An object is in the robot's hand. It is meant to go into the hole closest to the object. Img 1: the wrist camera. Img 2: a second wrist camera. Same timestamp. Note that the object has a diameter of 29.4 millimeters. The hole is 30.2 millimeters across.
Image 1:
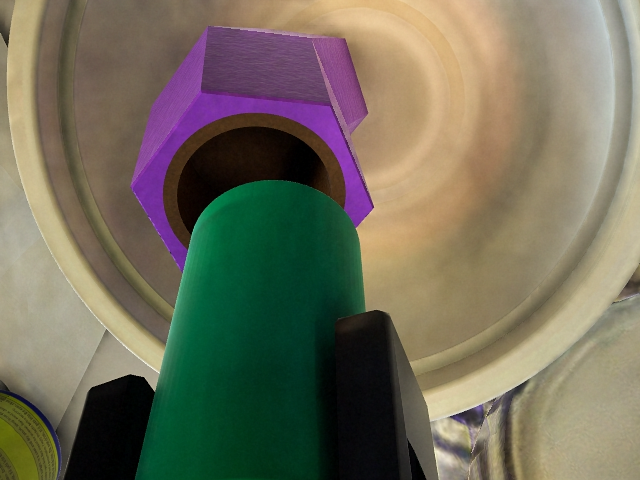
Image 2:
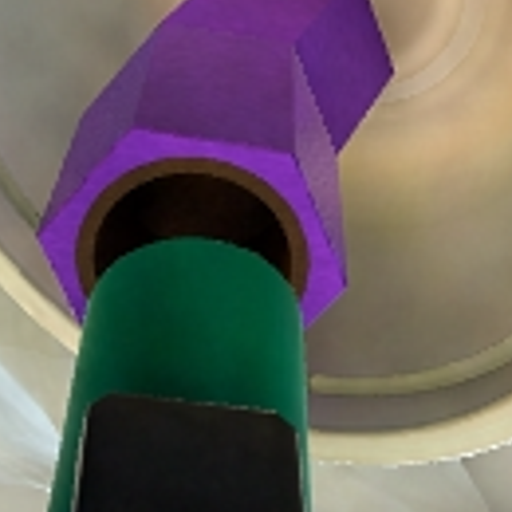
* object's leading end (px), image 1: (275, 251)
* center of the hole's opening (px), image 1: (255, 198)
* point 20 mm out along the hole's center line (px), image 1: (258, 251)
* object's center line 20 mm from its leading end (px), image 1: (270, 328)
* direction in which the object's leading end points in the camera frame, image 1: [-0.01, -0.57, 0.82]
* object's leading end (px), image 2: (193, 324)
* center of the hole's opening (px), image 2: (192, 262)
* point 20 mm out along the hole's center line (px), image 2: (181, 340)
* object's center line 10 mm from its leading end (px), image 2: (190, 376)
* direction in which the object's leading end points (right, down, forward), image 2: [0.01, -0.43, 0.90]
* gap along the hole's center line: 19.9 mm
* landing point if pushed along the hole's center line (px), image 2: (203, 247)
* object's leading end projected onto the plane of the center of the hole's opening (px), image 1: (271, 199)
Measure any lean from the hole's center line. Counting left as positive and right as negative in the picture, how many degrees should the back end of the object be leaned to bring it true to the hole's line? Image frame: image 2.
2.2°
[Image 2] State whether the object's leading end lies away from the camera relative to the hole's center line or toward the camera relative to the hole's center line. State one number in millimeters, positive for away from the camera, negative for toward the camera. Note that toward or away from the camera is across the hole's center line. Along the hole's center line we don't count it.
-2.7
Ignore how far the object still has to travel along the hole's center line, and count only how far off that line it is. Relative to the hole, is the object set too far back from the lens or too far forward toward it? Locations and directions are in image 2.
Too far forward toward the lens, 2.7 mm.
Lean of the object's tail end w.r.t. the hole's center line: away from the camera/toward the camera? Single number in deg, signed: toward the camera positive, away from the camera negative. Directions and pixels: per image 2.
-6.4
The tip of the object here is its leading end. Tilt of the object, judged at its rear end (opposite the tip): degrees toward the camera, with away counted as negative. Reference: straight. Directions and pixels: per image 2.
-6.4°
